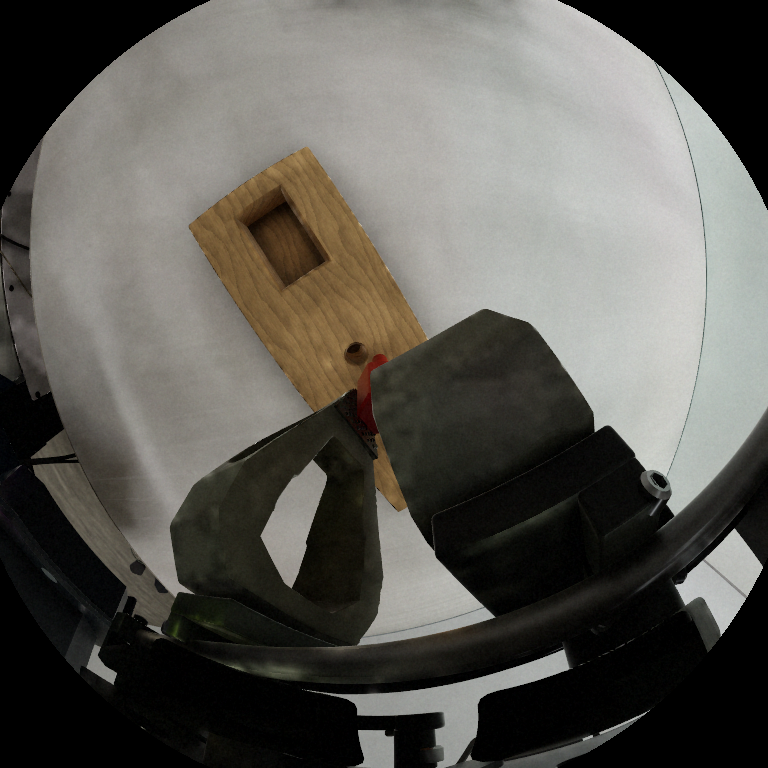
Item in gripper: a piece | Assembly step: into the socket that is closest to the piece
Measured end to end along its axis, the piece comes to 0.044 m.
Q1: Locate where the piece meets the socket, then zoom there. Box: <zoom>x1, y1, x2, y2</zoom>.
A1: <zoom>330, 300, 430, 400</zoom>
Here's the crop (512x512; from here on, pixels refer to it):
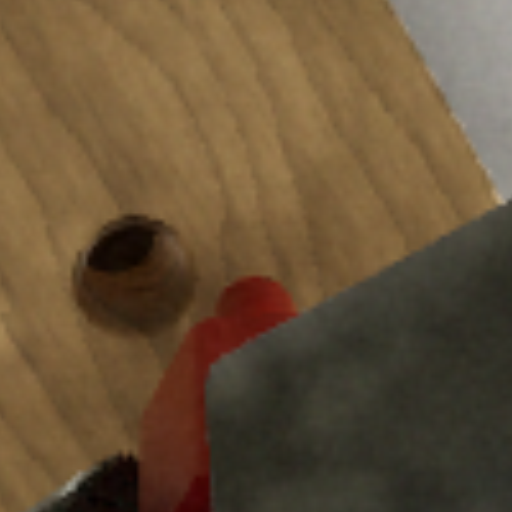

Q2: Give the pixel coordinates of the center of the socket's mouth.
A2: (135, 278)

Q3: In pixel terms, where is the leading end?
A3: (251, 290)

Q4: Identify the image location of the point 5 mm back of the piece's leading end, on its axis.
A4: (254, 314)

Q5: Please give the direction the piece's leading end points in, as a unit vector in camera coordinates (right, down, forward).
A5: [-0.07, -0.49, 0.87]

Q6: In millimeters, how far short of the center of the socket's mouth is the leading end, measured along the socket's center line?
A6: Hard to tell from nearly end-on: probably 0 to 11 mm. A side view would help.

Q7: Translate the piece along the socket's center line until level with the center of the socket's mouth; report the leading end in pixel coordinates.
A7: (248, 286)

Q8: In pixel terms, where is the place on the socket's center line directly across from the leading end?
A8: (137, 282)

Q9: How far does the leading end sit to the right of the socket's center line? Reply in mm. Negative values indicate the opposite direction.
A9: 10.0

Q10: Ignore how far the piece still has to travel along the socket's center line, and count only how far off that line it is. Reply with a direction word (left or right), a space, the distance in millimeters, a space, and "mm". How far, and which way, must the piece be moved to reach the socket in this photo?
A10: left 10.0 mm

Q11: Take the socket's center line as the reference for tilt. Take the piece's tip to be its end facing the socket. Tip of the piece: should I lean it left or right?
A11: Left.

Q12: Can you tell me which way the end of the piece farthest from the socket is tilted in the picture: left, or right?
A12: Left

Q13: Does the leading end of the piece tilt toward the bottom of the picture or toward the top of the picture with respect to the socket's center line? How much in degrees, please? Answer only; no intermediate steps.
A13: Up, 11°

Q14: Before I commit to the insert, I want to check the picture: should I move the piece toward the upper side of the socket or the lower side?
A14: Move it toward the upper side in the picture.

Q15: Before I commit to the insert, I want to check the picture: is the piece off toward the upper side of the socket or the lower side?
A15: It's off toward the lower side in the picture.
